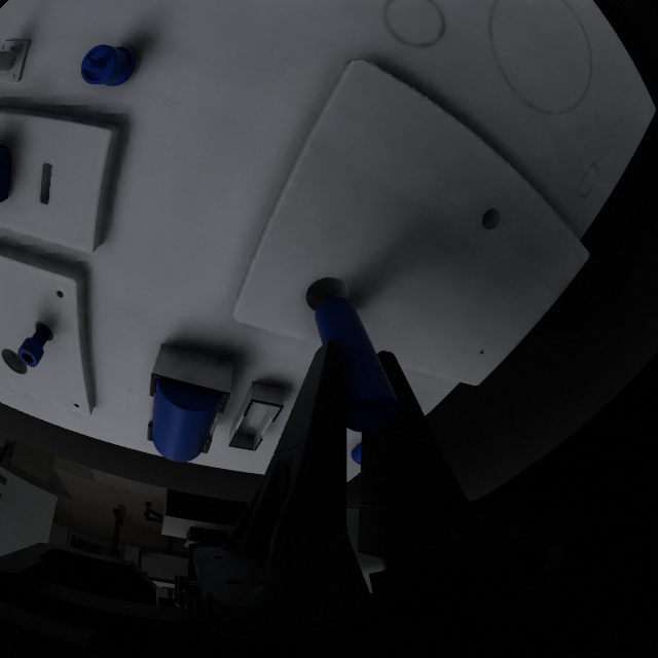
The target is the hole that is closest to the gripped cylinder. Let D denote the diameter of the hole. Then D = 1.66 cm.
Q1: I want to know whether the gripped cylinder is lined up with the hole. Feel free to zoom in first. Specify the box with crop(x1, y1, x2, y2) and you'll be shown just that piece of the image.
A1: crop(160, 200, 410, 450)
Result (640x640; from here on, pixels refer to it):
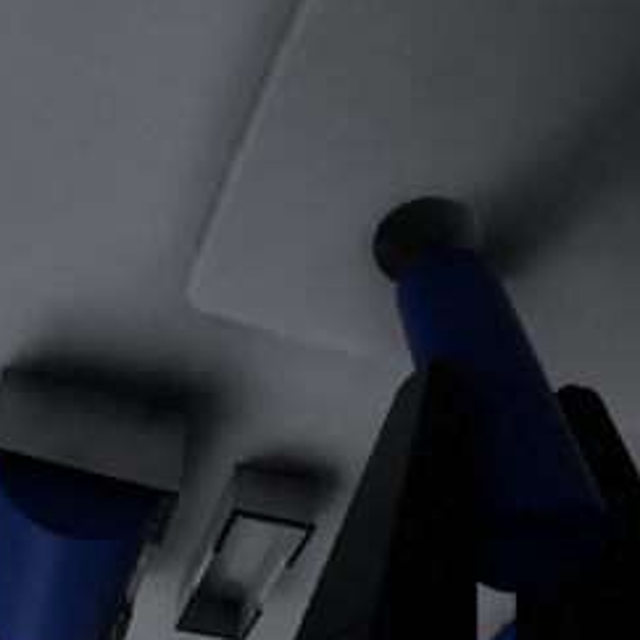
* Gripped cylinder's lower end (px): (447, 290)
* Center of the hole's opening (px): (428, 244)
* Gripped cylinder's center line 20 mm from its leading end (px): (479, 376)
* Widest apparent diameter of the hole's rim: 110 px
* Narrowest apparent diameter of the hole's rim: 89 px
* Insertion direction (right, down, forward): [-0.14, -0.64, 0.75]
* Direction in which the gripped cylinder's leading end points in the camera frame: [-0.20, -0.61, 0.77]
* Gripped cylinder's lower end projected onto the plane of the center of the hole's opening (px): (442, 271)
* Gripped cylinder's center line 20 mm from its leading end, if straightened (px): (470, 381)
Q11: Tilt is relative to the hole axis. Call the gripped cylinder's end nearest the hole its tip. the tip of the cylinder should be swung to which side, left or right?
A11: right
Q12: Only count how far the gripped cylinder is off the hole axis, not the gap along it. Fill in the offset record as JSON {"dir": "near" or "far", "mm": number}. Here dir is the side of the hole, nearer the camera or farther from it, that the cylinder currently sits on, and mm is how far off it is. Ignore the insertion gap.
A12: {"dir": "far", "mm": 5.7}
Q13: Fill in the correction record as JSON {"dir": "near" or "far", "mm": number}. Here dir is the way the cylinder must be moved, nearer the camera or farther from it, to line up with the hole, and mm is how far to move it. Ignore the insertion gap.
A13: {"dir": "near", "mm": 5.7}
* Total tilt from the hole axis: 4°
